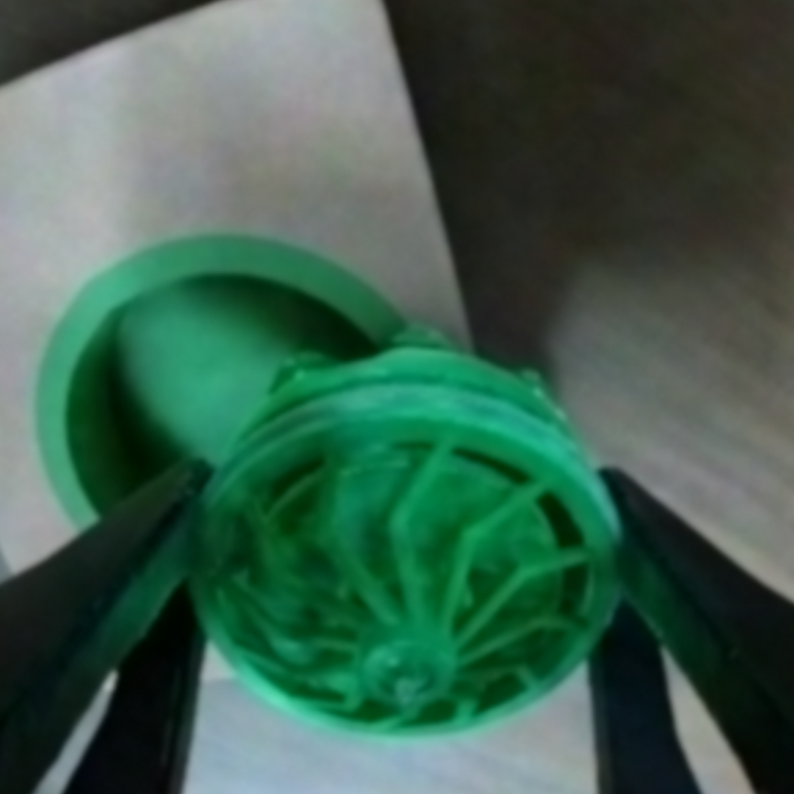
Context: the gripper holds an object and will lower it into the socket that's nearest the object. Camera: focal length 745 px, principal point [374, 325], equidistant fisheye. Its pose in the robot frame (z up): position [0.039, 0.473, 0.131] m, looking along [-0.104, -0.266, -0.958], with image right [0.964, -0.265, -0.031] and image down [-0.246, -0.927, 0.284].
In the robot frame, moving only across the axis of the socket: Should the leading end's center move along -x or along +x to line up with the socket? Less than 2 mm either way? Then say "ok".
-x

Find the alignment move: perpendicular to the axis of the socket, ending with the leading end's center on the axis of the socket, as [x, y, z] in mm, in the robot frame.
[-22.1, 11.2, 0.0]

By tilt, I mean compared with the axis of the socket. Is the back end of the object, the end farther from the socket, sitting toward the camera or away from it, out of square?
Away from it

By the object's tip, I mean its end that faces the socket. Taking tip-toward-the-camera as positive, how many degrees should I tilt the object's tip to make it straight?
-2.9 degrees
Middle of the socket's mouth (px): [232, 451]
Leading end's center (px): [403, 492]
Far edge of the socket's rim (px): [210, 593]
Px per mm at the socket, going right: 7.0
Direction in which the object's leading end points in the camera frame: [0.03, -0.33, 0.94]
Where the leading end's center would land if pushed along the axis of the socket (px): [403, 486]
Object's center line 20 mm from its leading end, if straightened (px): [404, 576]
